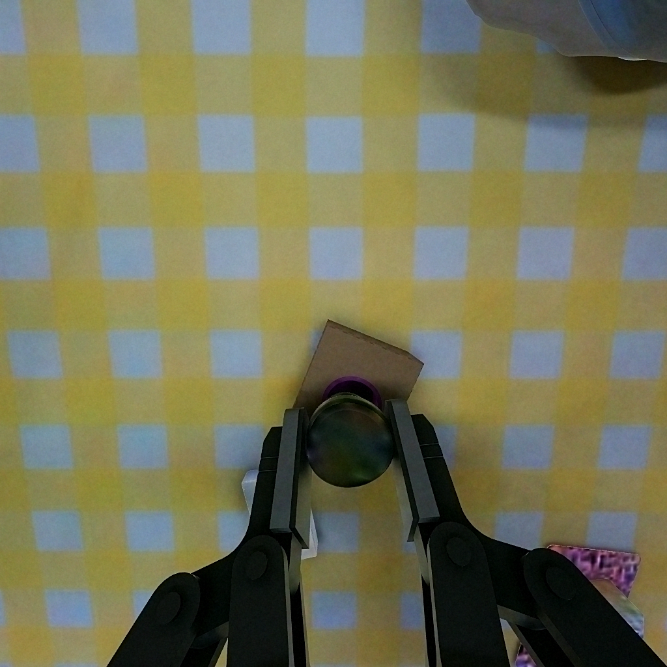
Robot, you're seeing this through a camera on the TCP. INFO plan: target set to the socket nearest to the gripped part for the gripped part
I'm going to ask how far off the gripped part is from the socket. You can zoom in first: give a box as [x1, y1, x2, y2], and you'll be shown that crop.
[280, 340, 420, 480]
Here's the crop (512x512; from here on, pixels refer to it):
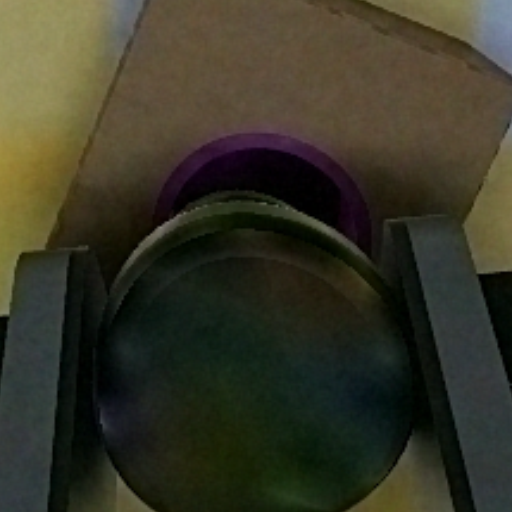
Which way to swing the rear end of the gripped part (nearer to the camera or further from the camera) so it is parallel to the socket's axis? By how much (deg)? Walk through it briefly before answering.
If it were straight, the gripped part would be seen about 24° from end-on
It's seen about 20° from end-on
Its rear end leans 24 - 20 = 4° nearer to the camera, so its leading end points further from the camera
So: further, 4°
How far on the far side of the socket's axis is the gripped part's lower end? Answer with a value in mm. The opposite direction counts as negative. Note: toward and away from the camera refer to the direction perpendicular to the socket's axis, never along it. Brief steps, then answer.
Leading end at (242, 274), socket at (261, 237)
Gap along the axis ≈ 7.7 mm
Pushed straight in, it lands at (240, 249)
Its miss has a component of 8.5 px further from the camera
Scale that way ≈ 7.74 px/mm
Offset = 8.5 / 7.74 = 1.1 mm
So: +1.1
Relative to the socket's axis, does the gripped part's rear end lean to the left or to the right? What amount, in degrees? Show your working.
Leading end at (242, 274)
20 mm back along its center line: (245, 346)
If it were straight, that would be at (251, 359)
The difference has a component of 4.3 px to the left
At about 10.29 px/mm, that's 4.3 / 10.29 = 0.4 mm
Its rear end leans asin(0.4 / 20) = 1° that way, so its leading end points to the right
So: left, 1°
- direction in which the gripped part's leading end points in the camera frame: [0.03, -0.06, 1.00]
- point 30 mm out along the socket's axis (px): (281, 357)
